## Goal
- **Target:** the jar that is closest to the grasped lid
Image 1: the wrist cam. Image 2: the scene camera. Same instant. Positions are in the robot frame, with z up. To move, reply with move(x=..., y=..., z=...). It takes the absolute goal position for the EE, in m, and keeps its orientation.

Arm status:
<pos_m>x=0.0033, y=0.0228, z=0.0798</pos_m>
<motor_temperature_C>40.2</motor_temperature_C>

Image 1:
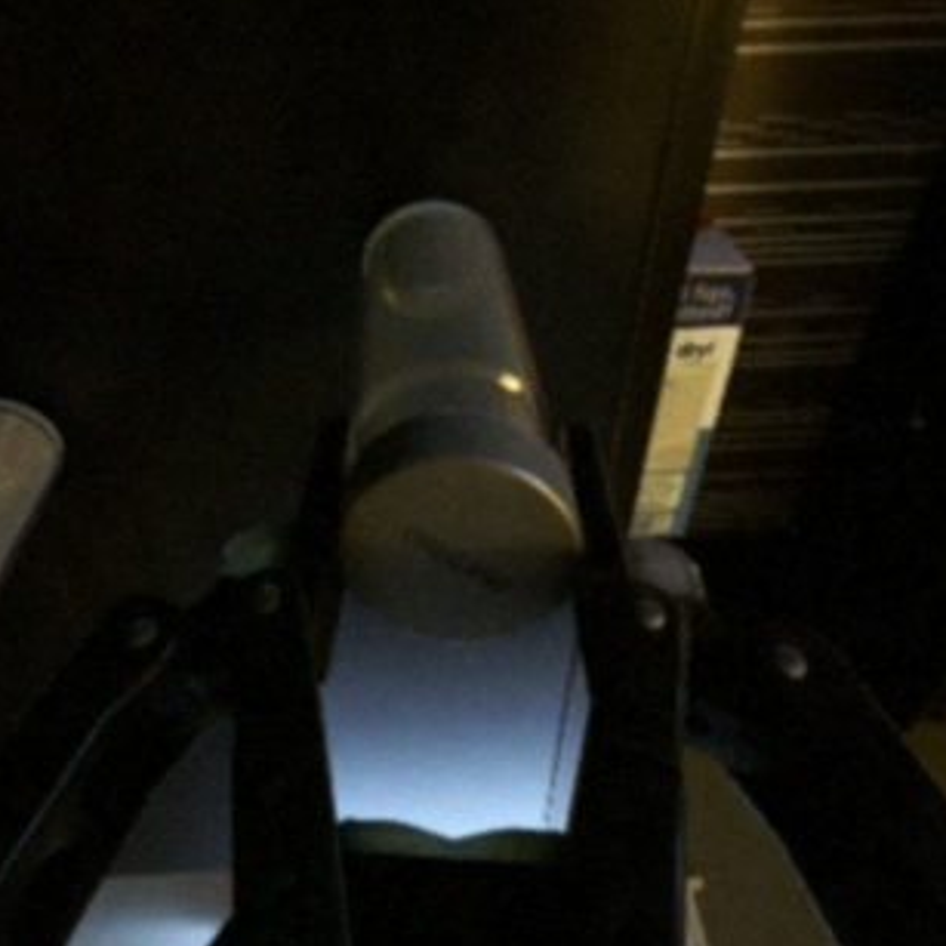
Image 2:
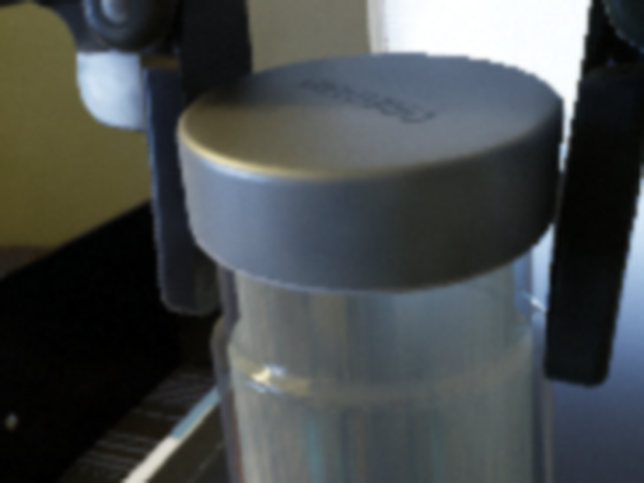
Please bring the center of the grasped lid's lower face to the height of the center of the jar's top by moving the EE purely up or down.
move(x=0.0033, y=0.0228, z=0.0652)

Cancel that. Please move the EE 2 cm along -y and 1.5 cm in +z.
move(x=0.0033, y=0.0028, z=0.0948)
